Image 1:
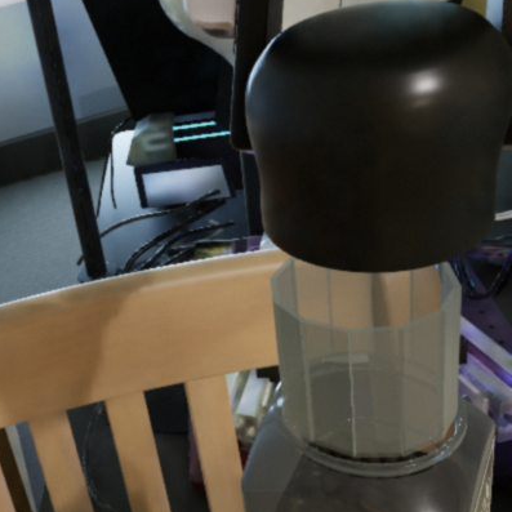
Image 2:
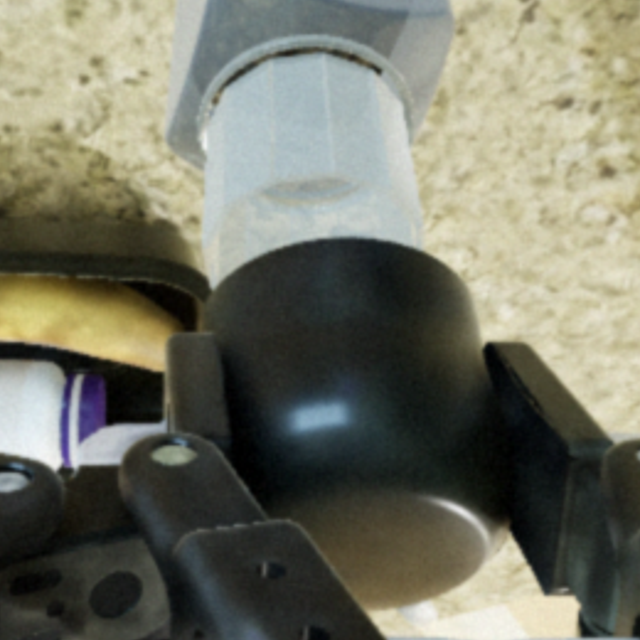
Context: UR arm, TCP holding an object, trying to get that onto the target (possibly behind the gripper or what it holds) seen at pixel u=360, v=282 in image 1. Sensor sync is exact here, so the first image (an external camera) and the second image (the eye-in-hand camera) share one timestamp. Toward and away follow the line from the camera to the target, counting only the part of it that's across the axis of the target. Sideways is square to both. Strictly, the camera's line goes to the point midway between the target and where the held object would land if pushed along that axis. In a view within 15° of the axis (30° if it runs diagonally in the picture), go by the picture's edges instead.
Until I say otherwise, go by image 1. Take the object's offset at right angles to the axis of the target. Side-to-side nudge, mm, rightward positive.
-2.8 mm
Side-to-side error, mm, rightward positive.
2.8 mm
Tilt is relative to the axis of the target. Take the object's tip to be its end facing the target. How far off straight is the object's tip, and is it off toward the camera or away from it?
4°, away from the camera
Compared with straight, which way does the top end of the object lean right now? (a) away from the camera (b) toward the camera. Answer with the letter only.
b
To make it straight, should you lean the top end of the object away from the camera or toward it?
away
